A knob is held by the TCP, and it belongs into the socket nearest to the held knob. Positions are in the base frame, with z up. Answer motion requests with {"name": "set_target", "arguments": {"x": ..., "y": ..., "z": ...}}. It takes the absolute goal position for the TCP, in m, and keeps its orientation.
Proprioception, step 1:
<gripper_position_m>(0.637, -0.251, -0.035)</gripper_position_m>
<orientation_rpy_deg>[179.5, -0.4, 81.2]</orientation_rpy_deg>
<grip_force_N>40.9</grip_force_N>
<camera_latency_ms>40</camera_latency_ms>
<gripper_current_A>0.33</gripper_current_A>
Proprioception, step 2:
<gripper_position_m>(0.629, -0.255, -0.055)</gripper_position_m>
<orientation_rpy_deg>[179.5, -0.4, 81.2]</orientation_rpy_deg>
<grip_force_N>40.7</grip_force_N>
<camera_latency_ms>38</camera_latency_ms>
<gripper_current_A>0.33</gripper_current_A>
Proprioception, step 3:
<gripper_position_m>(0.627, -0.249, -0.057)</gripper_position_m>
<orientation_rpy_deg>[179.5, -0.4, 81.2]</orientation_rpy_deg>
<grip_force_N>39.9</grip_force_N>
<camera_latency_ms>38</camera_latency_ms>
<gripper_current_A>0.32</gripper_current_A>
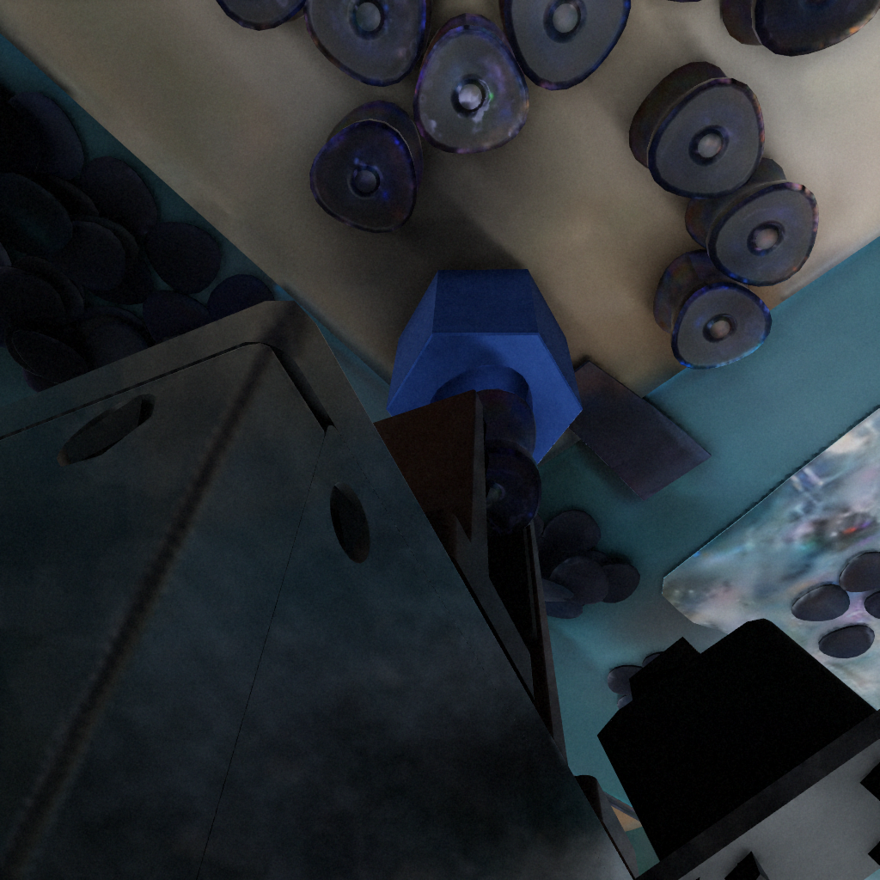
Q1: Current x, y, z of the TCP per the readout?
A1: (0.627, -0.249, -0.057)
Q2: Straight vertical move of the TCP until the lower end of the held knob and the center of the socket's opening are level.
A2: {"name": "set_target", "arguments": {"x": 0.627, "y": -0.249, "z": -0.069}}
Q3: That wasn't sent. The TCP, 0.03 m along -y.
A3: {"name": "set_target", "arguments": {"x": 0.627, "y": -0.279, "z": -0.057}}
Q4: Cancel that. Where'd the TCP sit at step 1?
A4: (0.637, -0.251, -0.035)
